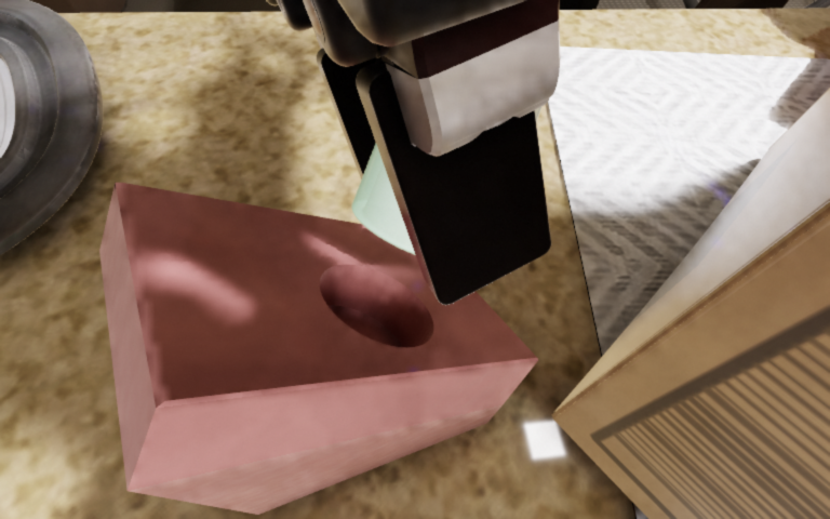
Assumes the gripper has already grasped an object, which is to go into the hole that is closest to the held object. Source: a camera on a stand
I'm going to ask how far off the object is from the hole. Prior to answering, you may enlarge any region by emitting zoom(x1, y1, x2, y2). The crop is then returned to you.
zoom(220, 140, 520, 440)
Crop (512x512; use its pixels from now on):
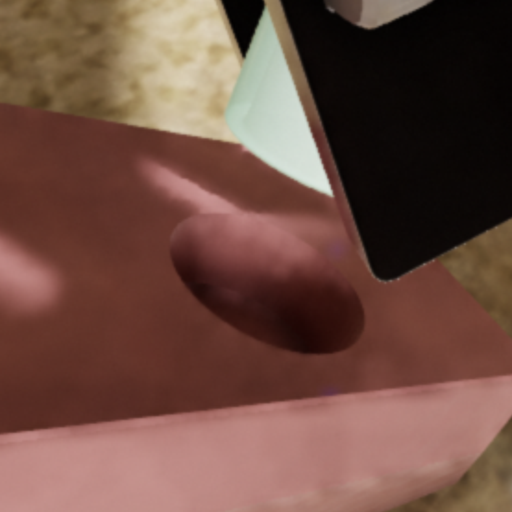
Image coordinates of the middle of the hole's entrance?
[271, 277]
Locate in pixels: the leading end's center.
[324, 156]
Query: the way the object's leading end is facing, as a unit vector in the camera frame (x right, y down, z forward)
[-0.40, 0.85, 0.34]
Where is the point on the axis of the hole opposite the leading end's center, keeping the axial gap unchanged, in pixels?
[337, 160]
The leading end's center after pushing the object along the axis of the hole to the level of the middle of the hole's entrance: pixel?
[258, 275]
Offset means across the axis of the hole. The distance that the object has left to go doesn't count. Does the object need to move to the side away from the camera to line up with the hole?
Yes
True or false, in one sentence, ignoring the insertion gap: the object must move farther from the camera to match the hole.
True, it must move farther from the camera.
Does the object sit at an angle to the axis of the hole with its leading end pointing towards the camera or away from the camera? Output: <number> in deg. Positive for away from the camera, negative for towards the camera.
-3
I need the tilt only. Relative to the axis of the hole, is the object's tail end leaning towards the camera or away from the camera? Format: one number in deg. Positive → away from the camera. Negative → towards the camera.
3
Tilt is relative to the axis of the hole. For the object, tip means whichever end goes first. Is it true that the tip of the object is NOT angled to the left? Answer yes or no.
yes
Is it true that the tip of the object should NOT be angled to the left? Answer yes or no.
no
